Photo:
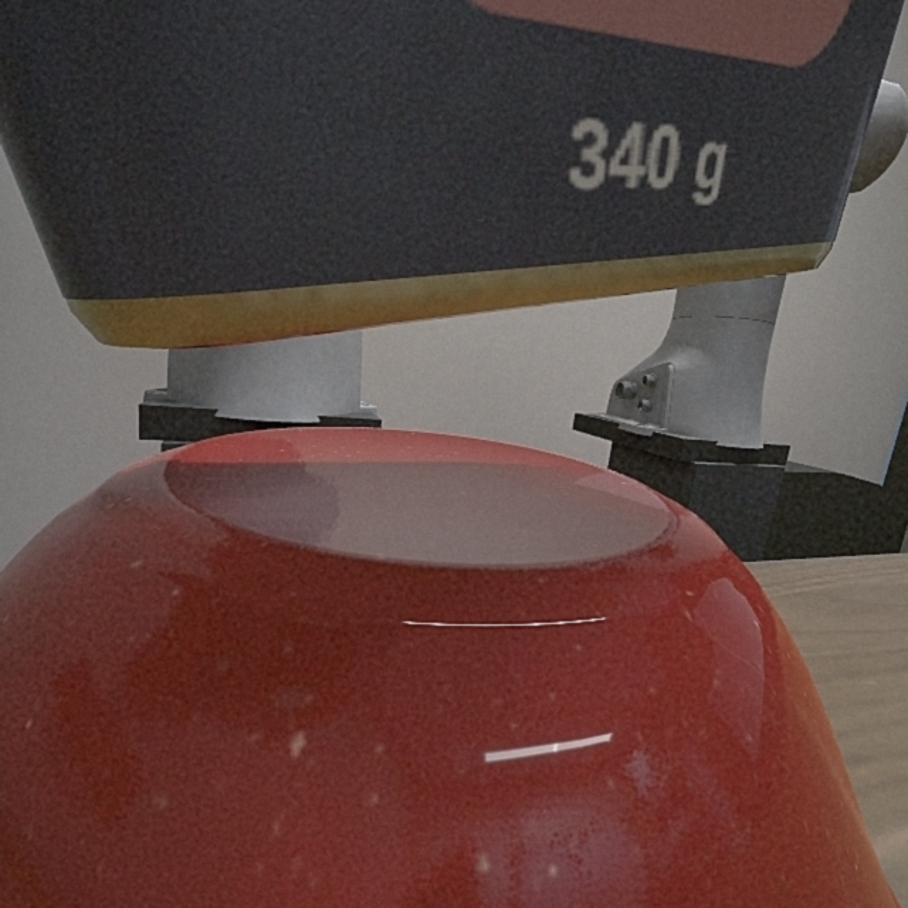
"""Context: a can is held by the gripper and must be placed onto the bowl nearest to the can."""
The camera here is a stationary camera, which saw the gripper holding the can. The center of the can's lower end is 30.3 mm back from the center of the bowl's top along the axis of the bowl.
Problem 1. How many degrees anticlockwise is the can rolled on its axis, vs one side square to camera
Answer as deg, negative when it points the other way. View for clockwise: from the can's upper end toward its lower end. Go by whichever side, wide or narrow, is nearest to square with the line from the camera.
+33

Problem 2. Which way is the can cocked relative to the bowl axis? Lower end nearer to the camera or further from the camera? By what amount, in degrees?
Further, 14 deg

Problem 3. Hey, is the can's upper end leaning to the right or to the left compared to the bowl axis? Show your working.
Lower end at (495, 288)
20 mm back along its center line: (493, 118)
If it were straight, that would be at (514, 132)
The difference has a component of 23.6 px to the left
At about 7.75 px/mm, that's 23.6 / 7.75 = 3.0 mm
Its upper end leans asin(3.0 / 20) = 9° that way, so its lower end points to the right
Answer: Left

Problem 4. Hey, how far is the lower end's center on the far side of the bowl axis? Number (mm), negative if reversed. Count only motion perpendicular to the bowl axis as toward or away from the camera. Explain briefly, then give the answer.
Lower end at (495, 288), bowl at (429, 467)
Gap along the axis ≈ 30.3 mm
Pushed straight on, it lands at (470, 492)
Its miss has a component of 20.1 px nearer to the camera
Scale that way ≈ 1.45 px/mm
Offset = 20.1 / 1.45 = 13.9 mm
Answer: -13.9
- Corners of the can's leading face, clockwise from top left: (131, 307), (615, 264), (854, 268), (67, 373)
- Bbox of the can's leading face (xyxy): [67, 264, 854, 373]
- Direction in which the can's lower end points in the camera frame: [0.05, 0.91, 0.41]
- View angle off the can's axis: 85 deg
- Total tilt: 16 deg
